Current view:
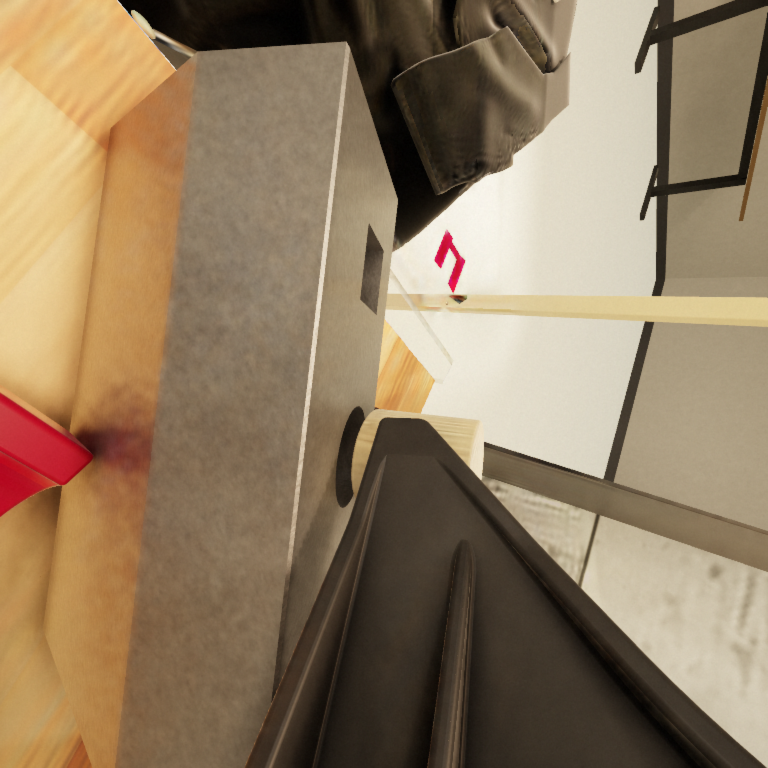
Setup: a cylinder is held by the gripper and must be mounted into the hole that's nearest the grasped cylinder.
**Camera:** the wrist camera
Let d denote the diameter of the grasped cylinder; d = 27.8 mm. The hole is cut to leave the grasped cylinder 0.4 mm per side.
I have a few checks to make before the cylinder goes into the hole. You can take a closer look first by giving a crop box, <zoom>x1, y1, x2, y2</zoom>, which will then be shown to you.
<zoom>300, 330, 520, 550</zoom>
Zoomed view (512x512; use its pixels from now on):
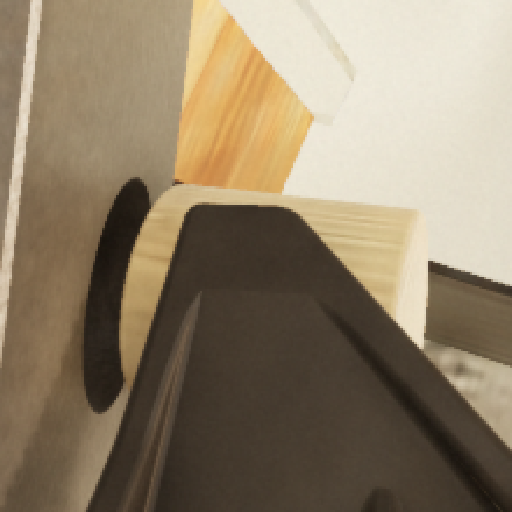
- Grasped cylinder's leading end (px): (168, 295)
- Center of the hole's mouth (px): (121, 293)
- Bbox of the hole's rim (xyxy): [82, 177, 152, 413]
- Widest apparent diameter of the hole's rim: 238 px
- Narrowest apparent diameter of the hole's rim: 59 px
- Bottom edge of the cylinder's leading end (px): (149, 411)
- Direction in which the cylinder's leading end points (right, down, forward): [-0.93, -0.08, 0.36]
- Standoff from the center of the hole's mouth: 5 mm
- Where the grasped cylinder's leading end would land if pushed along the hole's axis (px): (126, 289)

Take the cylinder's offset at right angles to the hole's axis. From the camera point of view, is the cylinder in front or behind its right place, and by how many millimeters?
Behind, 2 mm

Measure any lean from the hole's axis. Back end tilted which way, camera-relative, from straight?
Toward the camera.

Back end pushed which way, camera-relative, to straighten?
Away from the camera.

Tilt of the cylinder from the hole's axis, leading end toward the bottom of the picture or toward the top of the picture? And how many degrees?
1° up
